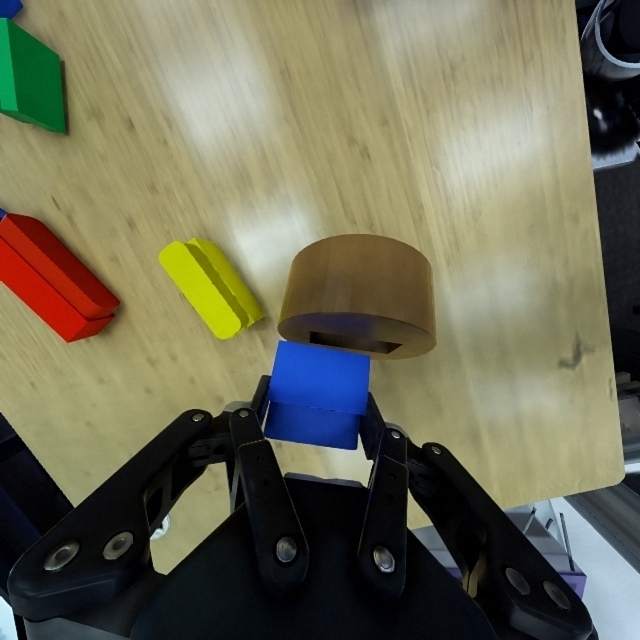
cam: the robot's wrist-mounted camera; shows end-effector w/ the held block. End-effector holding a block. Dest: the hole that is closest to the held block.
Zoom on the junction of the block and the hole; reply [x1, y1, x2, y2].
[210, 300, 470, 560]
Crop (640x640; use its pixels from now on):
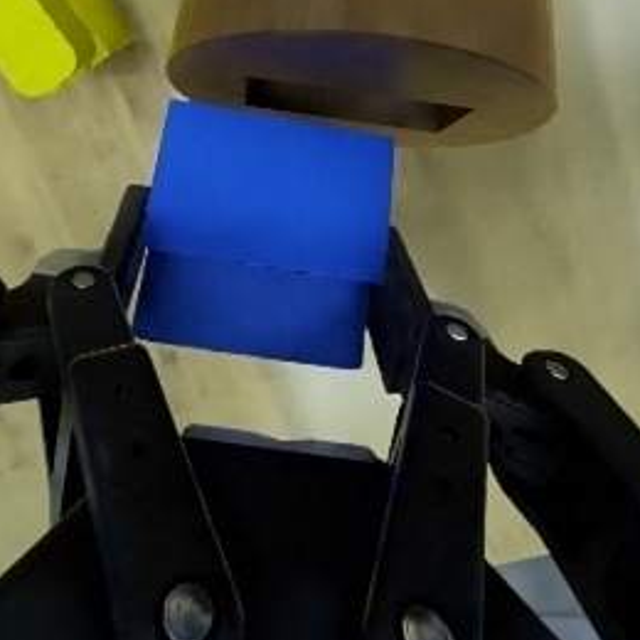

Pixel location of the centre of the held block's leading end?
(277, 128)

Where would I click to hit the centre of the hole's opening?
(349, 107)

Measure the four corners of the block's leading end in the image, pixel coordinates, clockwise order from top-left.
(169, 97), (396, 137), (363, 154), (174, 121)

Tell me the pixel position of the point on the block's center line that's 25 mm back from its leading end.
(264, 214)

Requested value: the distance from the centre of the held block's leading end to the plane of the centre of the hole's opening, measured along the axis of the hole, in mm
8.9

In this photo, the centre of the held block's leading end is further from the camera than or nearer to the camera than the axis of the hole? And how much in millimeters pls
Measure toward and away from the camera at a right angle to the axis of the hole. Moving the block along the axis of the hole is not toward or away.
Hard to tell from this view: probably between 1.0 mm nearer and 11.0 mm further. I'd look again from closer, or from another side.

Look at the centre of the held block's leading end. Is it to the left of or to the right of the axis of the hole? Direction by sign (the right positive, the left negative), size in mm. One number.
-20.8

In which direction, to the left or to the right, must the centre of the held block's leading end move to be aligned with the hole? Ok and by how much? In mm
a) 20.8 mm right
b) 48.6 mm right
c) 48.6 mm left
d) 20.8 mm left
a

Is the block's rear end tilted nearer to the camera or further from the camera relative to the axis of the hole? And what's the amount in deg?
1° further

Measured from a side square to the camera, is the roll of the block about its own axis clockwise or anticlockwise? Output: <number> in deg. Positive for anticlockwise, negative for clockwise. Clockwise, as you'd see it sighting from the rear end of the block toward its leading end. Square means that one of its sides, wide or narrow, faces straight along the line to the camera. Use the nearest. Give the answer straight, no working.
-6

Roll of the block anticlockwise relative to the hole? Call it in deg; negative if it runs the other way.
-5
